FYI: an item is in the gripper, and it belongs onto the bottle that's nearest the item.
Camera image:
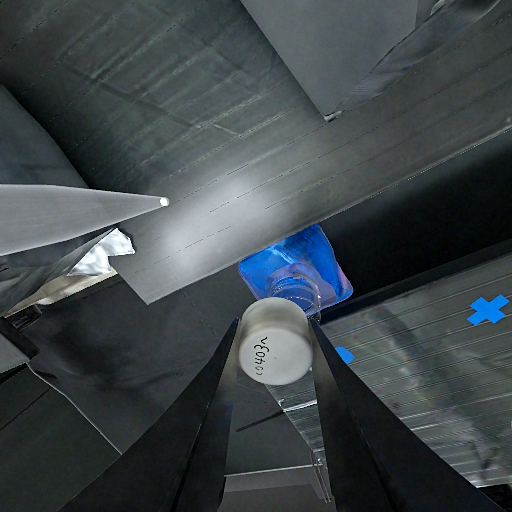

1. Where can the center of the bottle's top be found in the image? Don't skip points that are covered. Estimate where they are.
[293, 319]
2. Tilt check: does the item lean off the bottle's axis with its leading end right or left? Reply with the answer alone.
left
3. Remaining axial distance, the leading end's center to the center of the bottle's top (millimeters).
6.9 mm
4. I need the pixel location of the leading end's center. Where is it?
[274, 326]
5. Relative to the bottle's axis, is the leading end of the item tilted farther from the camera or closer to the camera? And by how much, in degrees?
2 degrees farther
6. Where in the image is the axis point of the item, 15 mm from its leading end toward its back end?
[274, 343]
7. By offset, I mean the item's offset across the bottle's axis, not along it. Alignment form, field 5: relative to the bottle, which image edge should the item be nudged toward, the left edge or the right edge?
Right edge
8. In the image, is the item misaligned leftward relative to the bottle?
Yes
